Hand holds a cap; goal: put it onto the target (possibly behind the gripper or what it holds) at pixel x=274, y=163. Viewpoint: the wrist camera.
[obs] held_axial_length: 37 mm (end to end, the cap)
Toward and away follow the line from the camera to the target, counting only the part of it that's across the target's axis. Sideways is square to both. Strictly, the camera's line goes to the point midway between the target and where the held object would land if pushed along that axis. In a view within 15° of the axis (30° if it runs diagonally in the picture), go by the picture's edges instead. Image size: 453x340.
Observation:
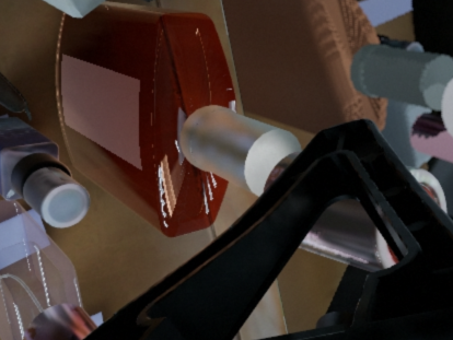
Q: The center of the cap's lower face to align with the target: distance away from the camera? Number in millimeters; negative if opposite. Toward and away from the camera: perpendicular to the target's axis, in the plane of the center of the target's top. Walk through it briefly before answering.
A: Leading end at (298, 197), target at (274, 163)
Gap along the axis ≈ 9.1 mm
Pushed straight on, it lands at (276, 186)
Its miss has a component of 11.8 px away from the camera
Scale that way ≈ 3.0 px/mm
Offset = 11.8 / 3.0 = 3.9 mm
Answer: -3.9

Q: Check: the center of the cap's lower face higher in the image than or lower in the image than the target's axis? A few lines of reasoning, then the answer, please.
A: Leading end at (298, 197), target at (274, 163)
Gap along the axis ≈ 9.1 mm
Pushed straight on, it lands at (276, 186)
Its miss has a component of 19.5 px down in the image
Scale that way ≈ 3.97 px/mm
Offset = 19.5 / 3.97 = 4.9 mm
Answer: Lower

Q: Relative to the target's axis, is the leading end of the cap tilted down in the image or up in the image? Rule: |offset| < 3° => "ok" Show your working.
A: Leading end at (298, 197)
20 mm back along its center line: (357, 211)
If it were straight, that would be at (354, 223)
The difference has a component of 12.9 px up in the image
At about 4.6 px/mm, that's 12.9 / 4.6 = 2.8 mm
Its tail end leans asin(2.8 / 20) = 8° that way, so its leading end points down in the image
Answer: Down
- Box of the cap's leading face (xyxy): [261, 150, 332, 243]
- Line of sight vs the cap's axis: 42°
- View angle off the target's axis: 39°
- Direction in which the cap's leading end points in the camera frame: [-0.69, -0.03, 0.72]
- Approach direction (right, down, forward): [-0.66, -0.17, 0.73]
